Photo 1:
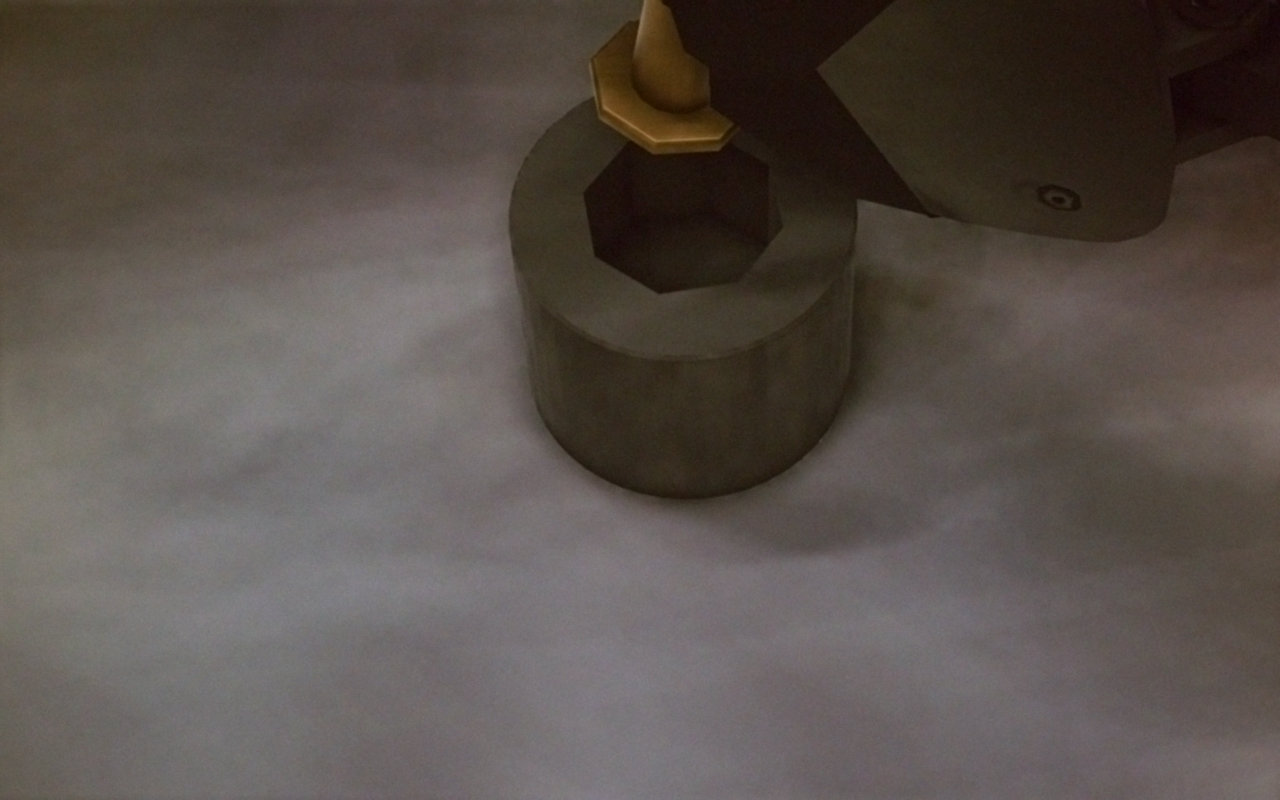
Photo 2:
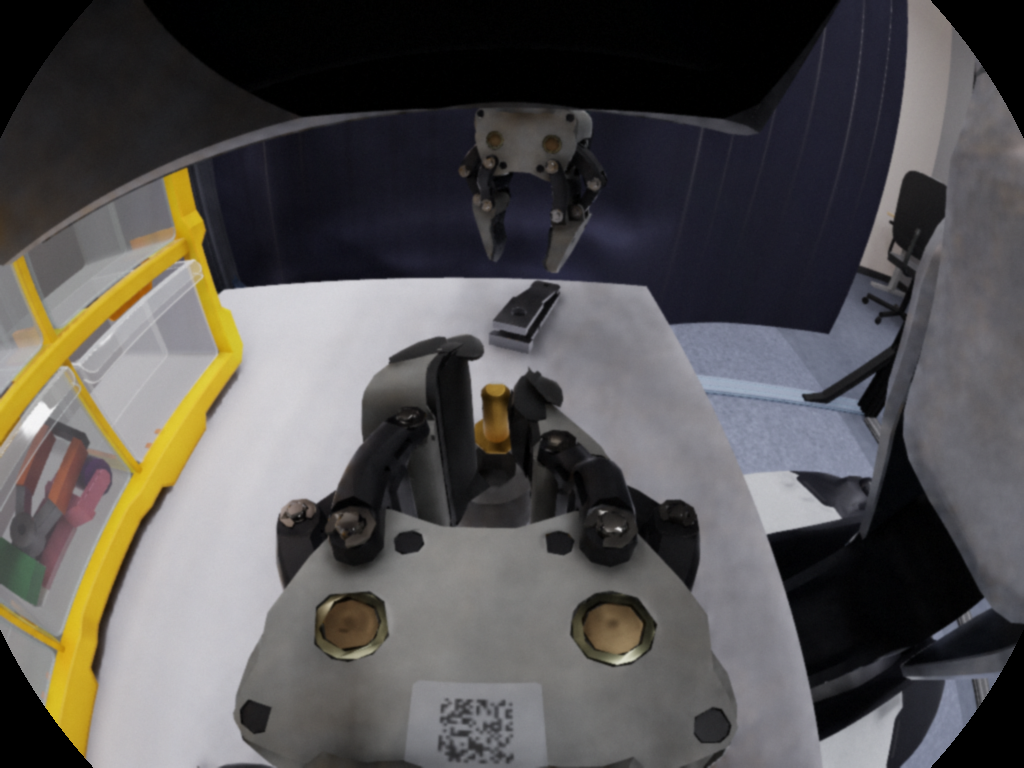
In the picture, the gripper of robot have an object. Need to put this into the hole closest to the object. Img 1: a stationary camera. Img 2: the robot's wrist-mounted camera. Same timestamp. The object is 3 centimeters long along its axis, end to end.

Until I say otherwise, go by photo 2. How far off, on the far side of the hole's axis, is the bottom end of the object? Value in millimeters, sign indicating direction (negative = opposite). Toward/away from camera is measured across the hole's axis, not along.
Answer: 0.2
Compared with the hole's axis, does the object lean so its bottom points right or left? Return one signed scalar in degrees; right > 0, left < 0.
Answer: 1
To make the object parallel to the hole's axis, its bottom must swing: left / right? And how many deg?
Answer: Left, 1°
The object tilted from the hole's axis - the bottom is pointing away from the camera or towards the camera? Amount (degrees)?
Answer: Away, 10°
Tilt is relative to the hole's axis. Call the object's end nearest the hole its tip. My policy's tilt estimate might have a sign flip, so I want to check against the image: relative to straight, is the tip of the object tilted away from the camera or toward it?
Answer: The tip is tilted away from the camera.
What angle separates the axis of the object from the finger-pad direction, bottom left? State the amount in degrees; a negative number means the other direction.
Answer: 1
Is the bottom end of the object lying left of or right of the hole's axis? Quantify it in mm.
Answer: Right, 2.6 mm
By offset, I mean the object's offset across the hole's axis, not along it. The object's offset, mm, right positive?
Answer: 2.6 mm
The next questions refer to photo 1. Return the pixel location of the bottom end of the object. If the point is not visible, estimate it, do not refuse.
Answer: (671,91)
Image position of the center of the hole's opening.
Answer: (682,210)
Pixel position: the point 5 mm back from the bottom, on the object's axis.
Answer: (678,63)
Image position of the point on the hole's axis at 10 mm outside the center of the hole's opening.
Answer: (680,160)
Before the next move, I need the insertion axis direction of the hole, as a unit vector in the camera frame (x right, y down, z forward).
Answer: [0.04, 0.52, 0.86]
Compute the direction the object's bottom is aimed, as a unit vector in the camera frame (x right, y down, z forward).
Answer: [-0.13, 0.52, 0.84]
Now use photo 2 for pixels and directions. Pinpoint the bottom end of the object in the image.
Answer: (496,435)
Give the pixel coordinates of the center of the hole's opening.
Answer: (490,465)
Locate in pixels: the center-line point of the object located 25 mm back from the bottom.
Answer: (495,396)
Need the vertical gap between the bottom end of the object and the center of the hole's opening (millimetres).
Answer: 19.6 mm
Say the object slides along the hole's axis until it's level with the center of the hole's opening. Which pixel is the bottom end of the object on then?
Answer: (496,464)
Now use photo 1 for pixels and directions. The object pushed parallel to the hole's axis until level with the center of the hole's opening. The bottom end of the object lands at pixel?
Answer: (676,193)
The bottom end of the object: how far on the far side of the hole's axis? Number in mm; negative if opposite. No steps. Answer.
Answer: 2.5
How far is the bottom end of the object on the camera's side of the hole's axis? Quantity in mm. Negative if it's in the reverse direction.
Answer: -2.5
